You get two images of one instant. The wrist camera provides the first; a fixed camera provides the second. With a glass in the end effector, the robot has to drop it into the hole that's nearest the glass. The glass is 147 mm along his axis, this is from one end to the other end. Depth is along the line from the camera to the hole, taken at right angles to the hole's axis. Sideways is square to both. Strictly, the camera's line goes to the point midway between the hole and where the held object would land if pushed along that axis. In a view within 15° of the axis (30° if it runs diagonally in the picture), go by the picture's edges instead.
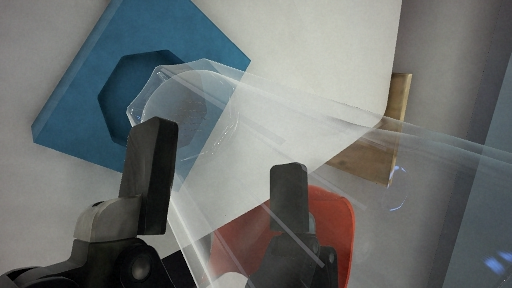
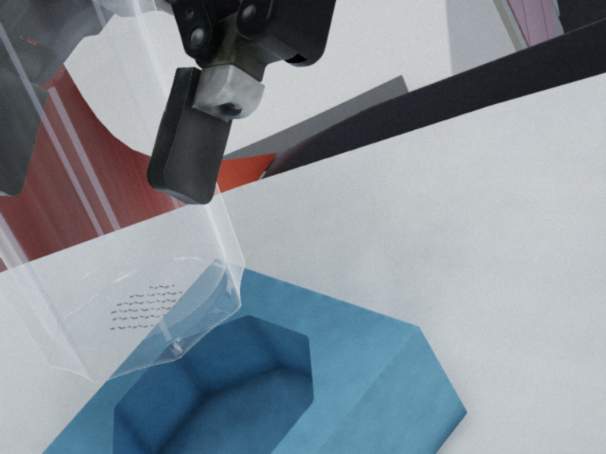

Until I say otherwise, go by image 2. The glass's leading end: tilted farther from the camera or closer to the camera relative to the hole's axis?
Closer
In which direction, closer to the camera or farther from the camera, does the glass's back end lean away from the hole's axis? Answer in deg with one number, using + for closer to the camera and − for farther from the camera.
-8
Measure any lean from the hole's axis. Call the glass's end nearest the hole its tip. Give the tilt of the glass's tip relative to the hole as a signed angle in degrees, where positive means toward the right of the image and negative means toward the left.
-8°
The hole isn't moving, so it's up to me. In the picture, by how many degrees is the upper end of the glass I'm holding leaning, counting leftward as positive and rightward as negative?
-8°
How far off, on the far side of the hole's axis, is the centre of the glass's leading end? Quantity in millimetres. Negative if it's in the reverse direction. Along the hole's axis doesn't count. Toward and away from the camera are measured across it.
0
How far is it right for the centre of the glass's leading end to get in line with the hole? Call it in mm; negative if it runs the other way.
0
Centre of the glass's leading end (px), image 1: (188, 116)
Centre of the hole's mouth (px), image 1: (159, 105)
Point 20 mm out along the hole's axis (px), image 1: (171, 110)
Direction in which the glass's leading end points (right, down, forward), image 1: [-0.59, -0.45, 0.67]
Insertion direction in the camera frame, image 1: [-0.64, -0.26, 0.72]
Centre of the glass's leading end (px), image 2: (148, 315)
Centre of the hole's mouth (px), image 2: (210, 404)
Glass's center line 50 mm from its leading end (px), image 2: (85, 184)
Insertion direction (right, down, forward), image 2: [0.41, 0.69, 0.60]
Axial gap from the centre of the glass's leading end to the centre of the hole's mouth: 45 mm
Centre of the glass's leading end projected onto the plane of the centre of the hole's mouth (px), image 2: (210, 405)
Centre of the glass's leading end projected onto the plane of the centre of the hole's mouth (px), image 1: (159, 105)
